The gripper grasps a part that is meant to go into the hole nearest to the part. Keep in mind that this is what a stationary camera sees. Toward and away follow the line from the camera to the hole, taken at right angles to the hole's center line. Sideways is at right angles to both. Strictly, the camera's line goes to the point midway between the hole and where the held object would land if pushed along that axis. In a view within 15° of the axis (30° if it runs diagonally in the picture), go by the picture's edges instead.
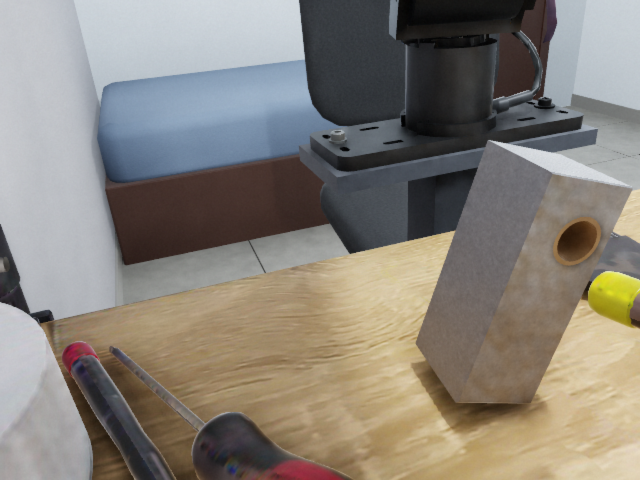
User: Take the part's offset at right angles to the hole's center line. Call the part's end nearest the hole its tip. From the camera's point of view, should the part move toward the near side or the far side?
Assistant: Toward the far side.
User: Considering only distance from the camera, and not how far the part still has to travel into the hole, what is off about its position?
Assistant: It is too close to the camera
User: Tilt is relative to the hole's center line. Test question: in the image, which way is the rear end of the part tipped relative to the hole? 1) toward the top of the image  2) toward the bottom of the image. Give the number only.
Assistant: 1
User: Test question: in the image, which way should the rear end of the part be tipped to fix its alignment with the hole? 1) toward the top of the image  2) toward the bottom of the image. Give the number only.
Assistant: 2
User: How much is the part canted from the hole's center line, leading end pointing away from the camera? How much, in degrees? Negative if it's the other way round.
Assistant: -7
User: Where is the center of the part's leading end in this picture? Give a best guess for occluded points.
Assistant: [598, 289]
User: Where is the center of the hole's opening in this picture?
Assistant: [577, 241]
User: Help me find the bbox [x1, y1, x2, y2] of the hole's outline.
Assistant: [557, 221, 596, 261]
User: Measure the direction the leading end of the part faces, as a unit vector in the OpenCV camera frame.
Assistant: [-0.46, -0.26, 0.85]
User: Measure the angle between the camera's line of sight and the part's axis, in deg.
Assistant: 59 deg
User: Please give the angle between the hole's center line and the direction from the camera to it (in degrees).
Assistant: 47 deg
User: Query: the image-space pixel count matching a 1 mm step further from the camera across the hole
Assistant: 2.8
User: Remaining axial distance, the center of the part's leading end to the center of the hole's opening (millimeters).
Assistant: 18.0 mm
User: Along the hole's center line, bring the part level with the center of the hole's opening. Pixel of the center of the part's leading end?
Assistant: [550, 254]
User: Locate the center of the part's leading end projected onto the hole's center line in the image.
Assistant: [628, 274]
